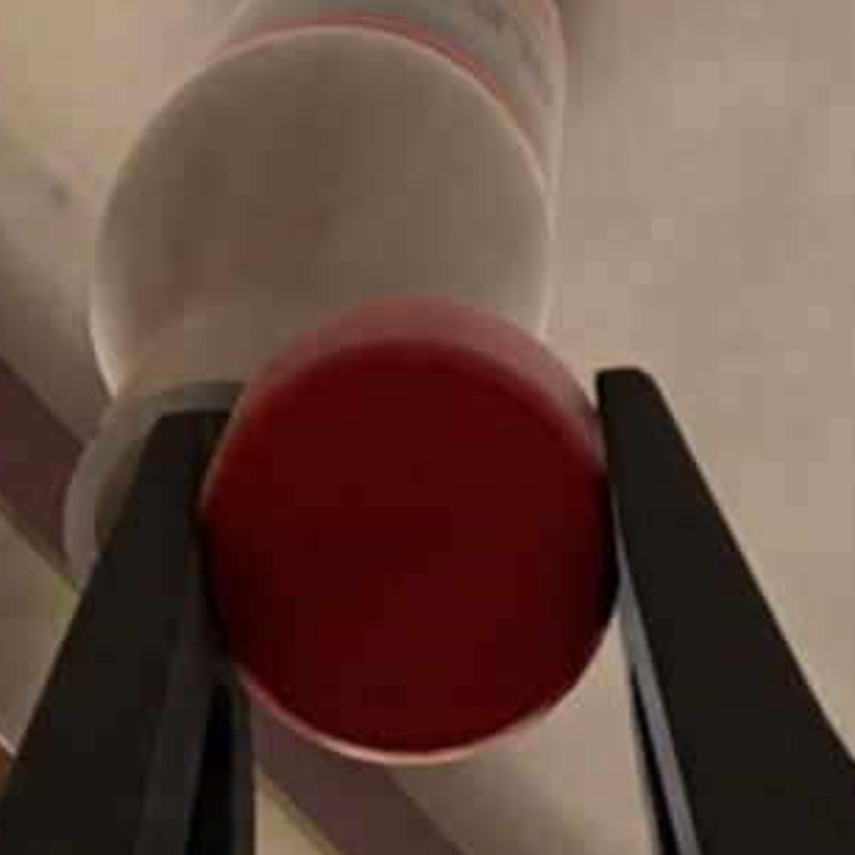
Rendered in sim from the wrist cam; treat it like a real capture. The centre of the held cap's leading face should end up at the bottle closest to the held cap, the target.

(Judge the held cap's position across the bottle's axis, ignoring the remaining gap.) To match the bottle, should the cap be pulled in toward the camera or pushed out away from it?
Pushed out
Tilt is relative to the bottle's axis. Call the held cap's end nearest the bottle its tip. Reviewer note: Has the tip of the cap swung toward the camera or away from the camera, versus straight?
The tip has swung 10.2° away from the camera.
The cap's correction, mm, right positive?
-11.1 mm
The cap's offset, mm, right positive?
11.1 mm
